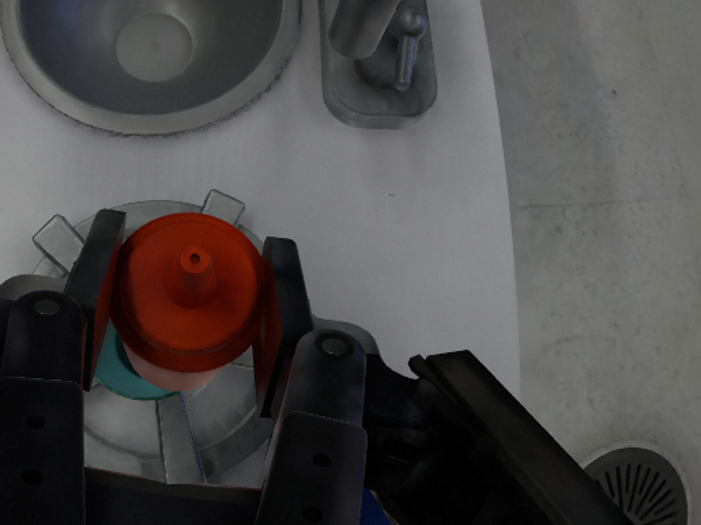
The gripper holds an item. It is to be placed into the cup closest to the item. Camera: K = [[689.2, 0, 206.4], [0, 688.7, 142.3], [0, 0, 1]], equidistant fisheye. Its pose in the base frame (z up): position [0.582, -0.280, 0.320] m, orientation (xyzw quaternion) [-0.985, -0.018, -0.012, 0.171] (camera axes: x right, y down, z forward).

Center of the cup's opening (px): [146, 330]
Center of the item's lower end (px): [177, 339]
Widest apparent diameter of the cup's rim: 135 px
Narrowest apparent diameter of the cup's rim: 131 px
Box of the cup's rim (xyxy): [79, 265, 214, 397]
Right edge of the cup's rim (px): [214, 331]
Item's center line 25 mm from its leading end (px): [179, 329]
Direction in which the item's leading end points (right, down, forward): [-0.07, 0.40, 0.92]
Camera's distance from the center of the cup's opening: 24.0 cm
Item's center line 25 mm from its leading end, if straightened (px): [176, 334]
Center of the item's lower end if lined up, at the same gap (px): [144, 329]
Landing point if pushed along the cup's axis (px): [177, 340]

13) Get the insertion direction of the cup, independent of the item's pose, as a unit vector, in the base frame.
[0.00, 0.00, -1.00]

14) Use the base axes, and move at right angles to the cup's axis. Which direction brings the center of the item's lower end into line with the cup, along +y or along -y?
+y

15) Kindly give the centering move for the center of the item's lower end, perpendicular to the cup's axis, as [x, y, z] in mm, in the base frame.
[-11.0, 2.9, 0.0]

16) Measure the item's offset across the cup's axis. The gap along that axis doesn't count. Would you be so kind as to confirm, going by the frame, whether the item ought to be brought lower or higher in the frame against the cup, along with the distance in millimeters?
Higher, 3.2 mm

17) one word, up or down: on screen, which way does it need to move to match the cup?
up

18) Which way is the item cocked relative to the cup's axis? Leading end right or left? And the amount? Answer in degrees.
2 degrees left

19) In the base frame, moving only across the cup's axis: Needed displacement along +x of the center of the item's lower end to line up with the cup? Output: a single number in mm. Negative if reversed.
-11.0

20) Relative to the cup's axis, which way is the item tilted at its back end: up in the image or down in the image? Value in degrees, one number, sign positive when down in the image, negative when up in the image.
-4

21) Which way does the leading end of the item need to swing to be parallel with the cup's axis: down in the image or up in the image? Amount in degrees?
4 degrees up
